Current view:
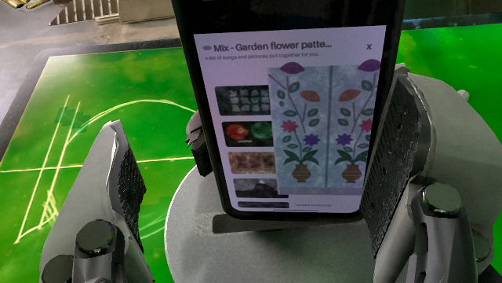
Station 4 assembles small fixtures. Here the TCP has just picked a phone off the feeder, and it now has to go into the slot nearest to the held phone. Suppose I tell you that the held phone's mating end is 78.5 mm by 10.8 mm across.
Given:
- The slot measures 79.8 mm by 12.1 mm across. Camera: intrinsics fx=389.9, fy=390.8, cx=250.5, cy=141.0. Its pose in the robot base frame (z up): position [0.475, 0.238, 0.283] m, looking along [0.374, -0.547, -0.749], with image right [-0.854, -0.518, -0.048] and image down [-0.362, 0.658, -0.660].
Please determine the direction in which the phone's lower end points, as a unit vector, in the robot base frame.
[-0.09, 0.05, -0.99]

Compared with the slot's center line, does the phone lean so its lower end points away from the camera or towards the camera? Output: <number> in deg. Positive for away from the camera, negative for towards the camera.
-5.0

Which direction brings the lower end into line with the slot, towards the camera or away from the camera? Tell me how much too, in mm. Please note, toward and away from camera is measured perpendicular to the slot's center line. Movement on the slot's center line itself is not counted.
Towards, 1 mm

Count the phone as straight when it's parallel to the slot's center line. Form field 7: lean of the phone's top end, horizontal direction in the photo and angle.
Left, 3.5°

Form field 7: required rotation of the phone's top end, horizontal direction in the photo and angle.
Right, 3.5°

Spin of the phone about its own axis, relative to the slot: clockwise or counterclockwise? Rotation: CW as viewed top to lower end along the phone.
Clockwise

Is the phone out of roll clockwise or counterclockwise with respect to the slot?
Clockwise

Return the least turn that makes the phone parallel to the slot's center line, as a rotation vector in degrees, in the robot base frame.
[-3, -5, 0]

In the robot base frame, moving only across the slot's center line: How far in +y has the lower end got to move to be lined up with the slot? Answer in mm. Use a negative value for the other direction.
4

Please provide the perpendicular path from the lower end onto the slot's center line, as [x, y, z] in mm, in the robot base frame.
[5.1, 4.0, 0.0]

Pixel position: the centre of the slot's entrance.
(283, 218)

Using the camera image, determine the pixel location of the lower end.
(294, 215)

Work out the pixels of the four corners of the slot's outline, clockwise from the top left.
(212, 214), (351, 203), (356, 222), (212, 234)

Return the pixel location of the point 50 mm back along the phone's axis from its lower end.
(292, 151)

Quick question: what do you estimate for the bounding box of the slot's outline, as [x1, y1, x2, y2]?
[212, 203, 356, 234]

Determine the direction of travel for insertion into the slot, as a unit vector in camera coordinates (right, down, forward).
[0.05, 0.66, 0.75]

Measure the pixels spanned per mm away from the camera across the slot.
1.6

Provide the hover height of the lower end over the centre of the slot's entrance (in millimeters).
2 mm

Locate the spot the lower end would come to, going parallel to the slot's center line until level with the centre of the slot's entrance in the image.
(294, 217)
